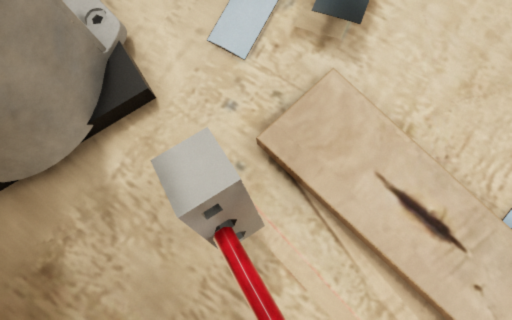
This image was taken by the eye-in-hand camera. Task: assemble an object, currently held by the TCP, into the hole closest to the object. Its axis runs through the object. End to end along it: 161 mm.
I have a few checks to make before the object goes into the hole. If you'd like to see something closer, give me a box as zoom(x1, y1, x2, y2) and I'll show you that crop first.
zoom(180, 190, 290, 300)
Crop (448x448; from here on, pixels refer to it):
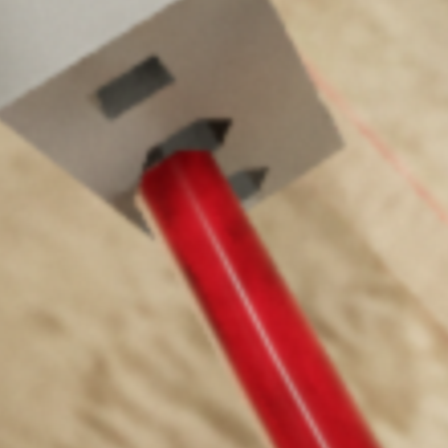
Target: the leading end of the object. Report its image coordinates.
x=168, y=168
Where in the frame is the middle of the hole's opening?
x=186, y=148
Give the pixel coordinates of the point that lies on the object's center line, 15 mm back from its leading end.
x=233, y=285
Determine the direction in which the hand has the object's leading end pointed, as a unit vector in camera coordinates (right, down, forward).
[-0.51, -0.71, 0.48]
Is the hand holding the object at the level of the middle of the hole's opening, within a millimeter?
yes
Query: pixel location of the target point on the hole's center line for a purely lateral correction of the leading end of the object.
x=187, y=150
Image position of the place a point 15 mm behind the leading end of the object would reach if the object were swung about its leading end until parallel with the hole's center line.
x=232, y=286
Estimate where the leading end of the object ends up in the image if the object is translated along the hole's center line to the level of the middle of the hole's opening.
x=167, y=165
